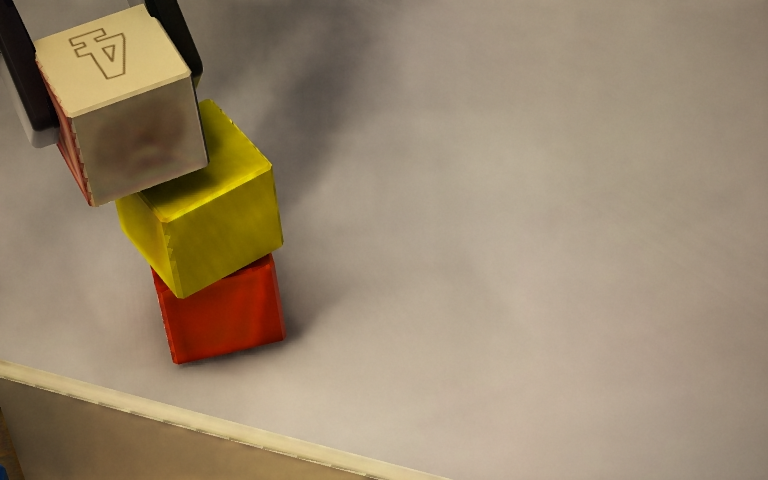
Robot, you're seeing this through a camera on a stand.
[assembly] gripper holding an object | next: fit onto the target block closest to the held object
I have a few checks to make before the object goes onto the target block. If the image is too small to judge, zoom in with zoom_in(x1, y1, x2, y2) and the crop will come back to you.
zoom_in(0, 0, 450, 450)
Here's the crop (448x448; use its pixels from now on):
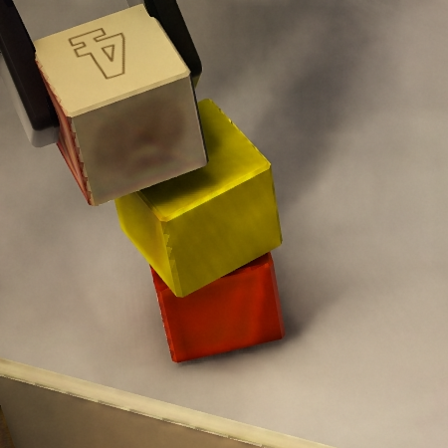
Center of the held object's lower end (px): [129, 150]
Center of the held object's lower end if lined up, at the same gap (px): [182, 139]
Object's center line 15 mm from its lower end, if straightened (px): [119, 103]

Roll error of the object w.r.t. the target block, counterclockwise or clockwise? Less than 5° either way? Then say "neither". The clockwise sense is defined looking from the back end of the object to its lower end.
Clockwise

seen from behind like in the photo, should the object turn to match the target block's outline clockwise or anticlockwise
anticlockwise
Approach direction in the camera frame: [0.08, 0.68, 0.73]
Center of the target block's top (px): [186, 156]
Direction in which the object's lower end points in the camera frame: [0.09, 0.71, 0.70]

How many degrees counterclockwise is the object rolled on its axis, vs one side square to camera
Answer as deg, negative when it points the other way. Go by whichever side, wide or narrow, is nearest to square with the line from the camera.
+11
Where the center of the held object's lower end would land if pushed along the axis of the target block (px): [133, 167]
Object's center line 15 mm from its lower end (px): [118, 102]

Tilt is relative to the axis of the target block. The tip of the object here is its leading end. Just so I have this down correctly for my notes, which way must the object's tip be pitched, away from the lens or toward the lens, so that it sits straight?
Away
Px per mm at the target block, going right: 4.3
